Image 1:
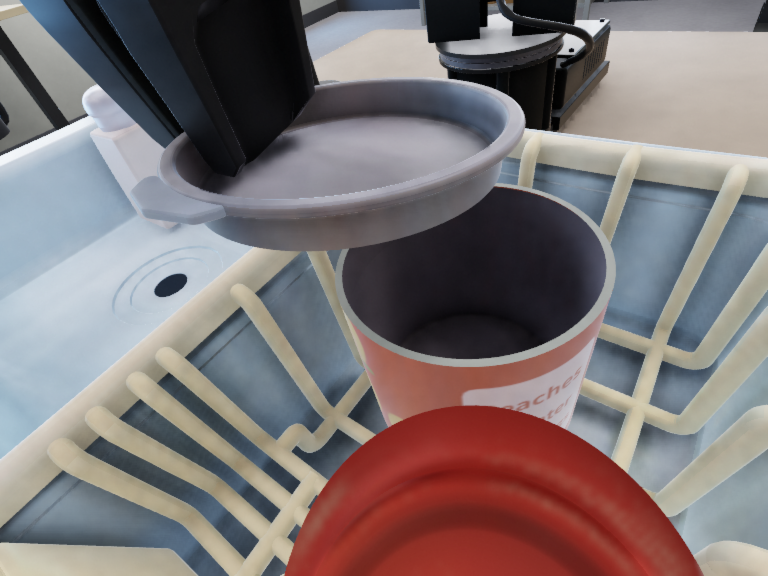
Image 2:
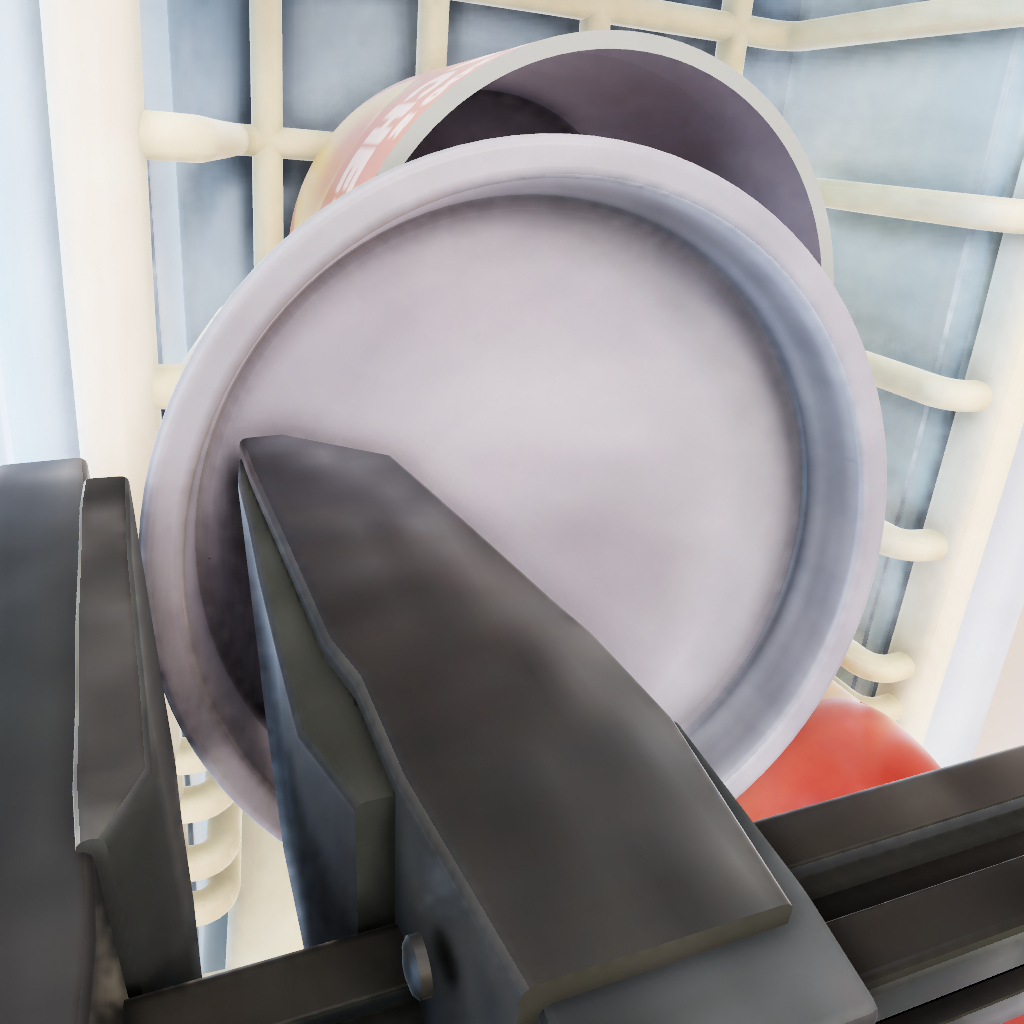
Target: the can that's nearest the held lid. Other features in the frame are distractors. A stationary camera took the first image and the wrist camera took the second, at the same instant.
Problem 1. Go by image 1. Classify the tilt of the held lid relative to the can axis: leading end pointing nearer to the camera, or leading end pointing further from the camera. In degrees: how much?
5° nearer

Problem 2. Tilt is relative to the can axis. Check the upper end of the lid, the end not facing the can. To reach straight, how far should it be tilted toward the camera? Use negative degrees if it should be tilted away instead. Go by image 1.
5°

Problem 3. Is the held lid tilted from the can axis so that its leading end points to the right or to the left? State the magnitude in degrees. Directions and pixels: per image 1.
4° left

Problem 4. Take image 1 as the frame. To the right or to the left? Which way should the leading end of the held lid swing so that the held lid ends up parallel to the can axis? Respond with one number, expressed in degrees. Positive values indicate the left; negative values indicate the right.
-4
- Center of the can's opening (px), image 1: (465, 255)
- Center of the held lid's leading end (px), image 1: (348, 167)
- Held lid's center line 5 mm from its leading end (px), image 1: (343, 142)
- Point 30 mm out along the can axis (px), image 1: (460, 133)
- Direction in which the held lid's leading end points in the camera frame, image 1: [0.10, 0.77, 0.63]
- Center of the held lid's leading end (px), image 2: (528, 529)
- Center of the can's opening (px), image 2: (604, 331)
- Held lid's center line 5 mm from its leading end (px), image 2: (548, 545)
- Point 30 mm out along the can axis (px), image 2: (741, 398)
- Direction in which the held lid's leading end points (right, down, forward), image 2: [-0.33, -0.26, 0.91]
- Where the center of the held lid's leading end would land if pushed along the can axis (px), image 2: (450, 440)
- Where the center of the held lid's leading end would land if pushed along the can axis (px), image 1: (373, 267)

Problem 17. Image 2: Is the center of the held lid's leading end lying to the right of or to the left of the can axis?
Left

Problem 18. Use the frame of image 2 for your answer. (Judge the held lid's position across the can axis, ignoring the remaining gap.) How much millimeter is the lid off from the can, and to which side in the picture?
19 mm to the left

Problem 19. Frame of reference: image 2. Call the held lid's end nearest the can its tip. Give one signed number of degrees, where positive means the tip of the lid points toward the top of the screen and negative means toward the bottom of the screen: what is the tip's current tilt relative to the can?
-7
